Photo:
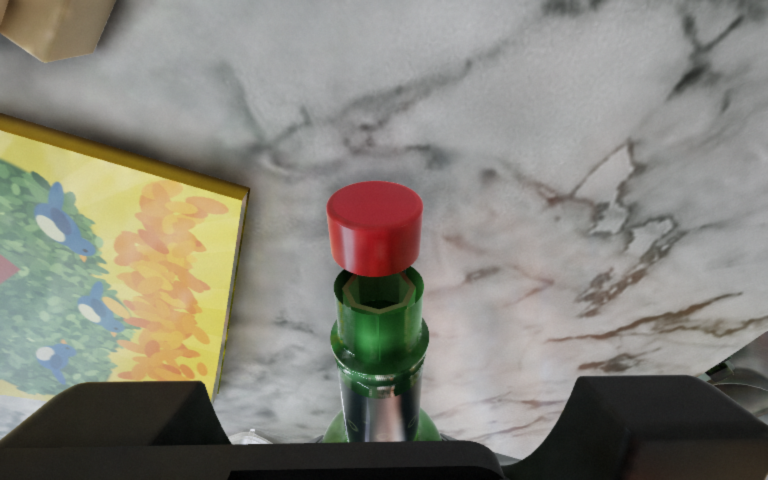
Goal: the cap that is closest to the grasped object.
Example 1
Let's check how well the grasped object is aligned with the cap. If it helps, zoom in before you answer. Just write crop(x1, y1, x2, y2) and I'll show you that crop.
crop(250, 130, 580, 460)
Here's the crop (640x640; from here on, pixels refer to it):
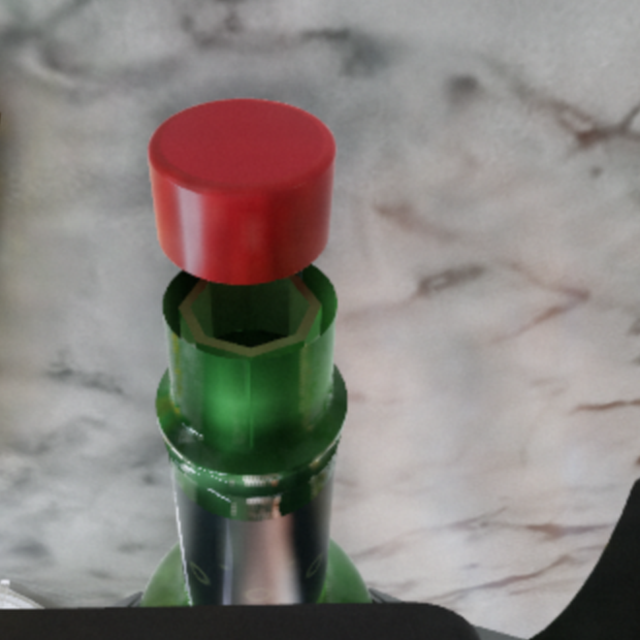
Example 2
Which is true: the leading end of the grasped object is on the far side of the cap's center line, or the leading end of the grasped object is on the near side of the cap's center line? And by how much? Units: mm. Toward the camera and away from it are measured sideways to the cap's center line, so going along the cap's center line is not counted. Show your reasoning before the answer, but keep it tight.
Leading end at [250, 297], cap at [243, 226]
Gap along the axis ≈ 4.1 mm
Pushed straight in, it lands at [249, 273]
Its miss has a component of 47.2 px to the near side
Scale that way ≈ 4.92 px/mm
Offset = 47.2 / 4.92 = 9.6 mm
Answer: near side, 9.6 mm
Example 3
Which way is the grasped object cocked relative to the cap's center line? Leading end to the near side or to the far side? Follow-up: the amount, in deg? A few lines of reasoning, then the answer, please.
Leading end at [250, 297]
50 mm back along its center line: [254, 530]
If it were straight, that would be at [253, 503]
The difference has a component of 27.4 px to the near side
At about 5.71 px/mm, that's 27.4 / 5.71 = 4.8 mm
Its back end leans asin(4.8 / 50) = 6° that way, so its leading end points to the far side
Answer: far side, 6°
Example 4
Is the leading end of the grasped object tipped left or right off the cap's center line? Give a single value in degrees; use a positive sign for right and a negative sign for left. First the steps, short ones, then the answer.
Leading end at [250, 297]
50 mm back along its center line: [254, 530]
If it were straight, that would be at [253, 503]
The difference has a component of 0.8 px right
At about 5.81 px/mm, that's 0.8 / 5.81 = 0.1 mm
Its back end leans asin(0.1 / 50) = 0° that way
Answer: 0
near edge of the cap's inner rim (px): [244, 283]
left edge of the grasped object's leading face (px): [162, 299]
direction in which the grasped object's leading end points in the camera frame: [-0.01, -0.86, -0.52]
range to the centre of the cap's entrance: 8.6 cm
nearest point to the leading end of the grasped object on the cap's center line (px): [244, 249]
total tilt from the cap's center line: 6°
